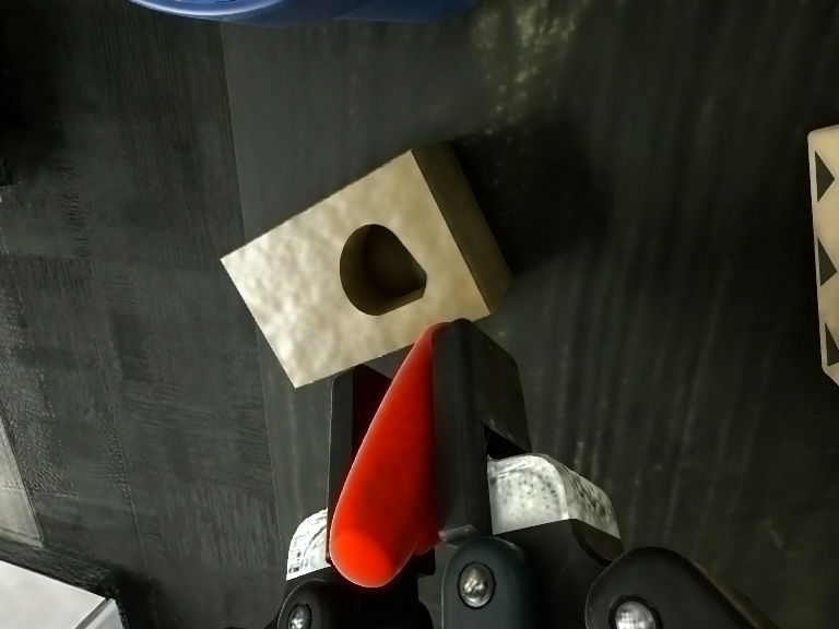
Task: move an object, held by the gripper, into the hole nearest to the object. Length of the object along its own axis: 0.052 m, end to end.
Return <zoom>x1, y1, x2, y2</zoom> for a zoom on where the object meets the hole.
<zoom>210, 119, 720, 629</zoom>
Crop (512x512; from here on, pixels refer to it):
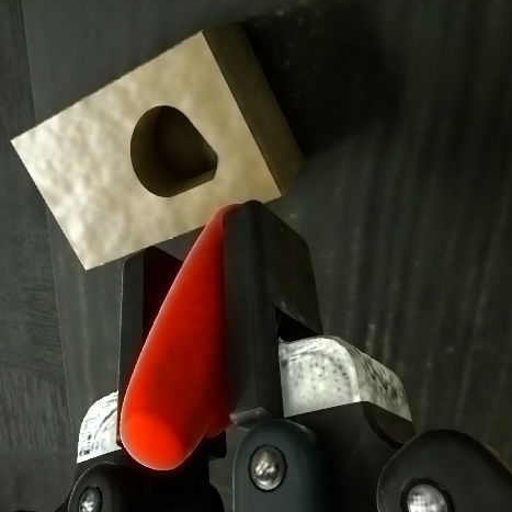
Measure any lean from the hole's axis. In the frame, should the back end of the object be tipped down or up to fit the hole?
up
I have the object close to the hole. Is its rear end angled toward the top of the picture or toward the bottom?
Bottom
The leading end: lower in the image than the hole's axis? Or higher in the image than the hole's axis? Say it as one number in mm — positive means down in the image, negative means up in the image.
+15
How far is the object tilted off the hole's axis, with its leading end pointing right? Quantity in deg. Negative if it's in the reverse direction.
-1
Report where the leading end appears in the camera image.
(247, 245)
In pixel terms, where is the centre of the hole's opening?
(170, 154)
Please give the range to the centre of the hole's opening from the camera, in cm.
13.1 cm
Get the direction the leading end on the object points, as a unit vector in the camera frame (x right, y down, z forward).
[0.30, -0.49, 0.82]
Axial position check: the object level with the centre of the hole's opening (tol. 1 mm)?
no
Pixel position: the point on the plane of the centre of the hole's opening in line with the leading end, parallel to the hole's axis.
(262, 221)
